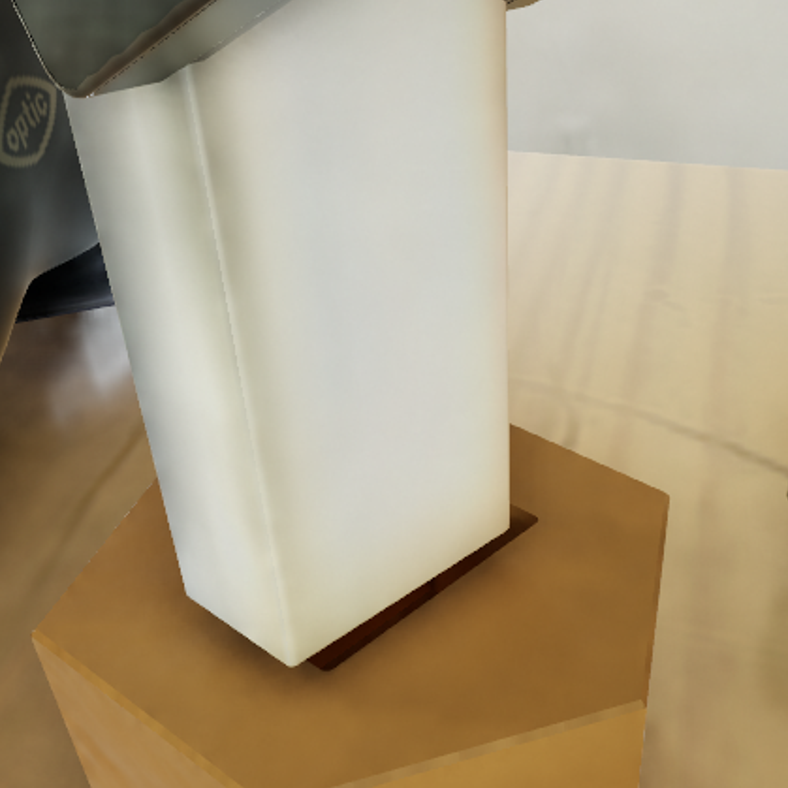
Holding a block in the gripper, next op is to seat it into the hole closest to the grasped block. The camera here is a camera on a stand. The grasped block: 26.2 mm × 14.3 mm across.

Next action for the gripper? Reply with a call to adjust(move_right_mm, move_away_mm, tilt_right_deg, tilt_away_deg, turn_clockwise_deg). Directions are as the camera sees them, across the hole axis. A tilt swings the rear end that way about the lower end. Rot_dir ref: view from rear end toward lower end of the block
adjust(2.3, 3.4, 0, -1, -2)
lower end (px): (356, 562)
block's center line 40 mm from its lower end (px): (301, 89)
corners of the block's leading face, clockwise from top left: (184, 597), (407, 475), (512, 530), (291, 672)
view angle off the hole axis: 52 degrees
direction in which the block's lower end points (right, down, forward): [-0.04, 0.79, 0.61]
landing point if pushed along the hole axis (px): (358, 579)
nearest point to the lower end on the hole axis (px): (379, 537)
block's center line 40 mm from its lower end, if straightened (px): (296, 93)
